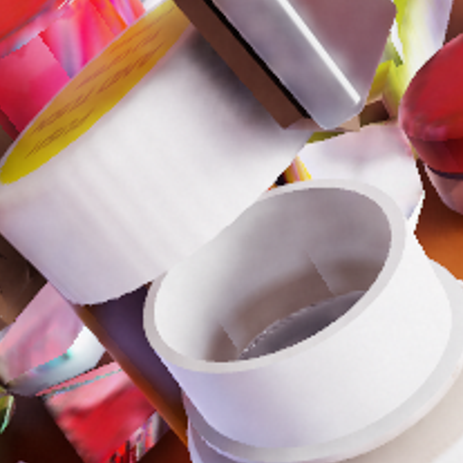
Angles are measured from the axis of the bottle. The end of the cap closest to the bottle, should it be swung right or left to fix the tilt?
It should be swung left.
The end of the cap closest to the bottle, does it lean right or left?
It leans right.
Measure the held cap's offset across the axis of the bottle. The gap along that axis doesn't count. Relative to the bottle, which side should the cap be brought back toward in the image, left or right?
Right
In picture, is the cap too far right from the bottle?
No
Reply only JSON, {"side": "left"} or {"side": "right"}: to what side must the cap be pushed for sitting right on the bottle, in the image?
{"side": "right"}
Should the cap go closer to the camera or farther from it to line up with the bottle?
Closer
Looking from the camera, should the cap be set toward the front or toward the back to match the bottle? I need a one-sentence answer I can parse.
It should be set toward the front.
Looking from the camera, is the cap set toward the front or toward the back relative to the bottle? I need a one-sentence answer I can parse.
It is set toward the back.
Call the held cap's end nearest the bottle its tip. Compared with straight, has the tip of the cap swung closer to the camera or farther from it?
closer
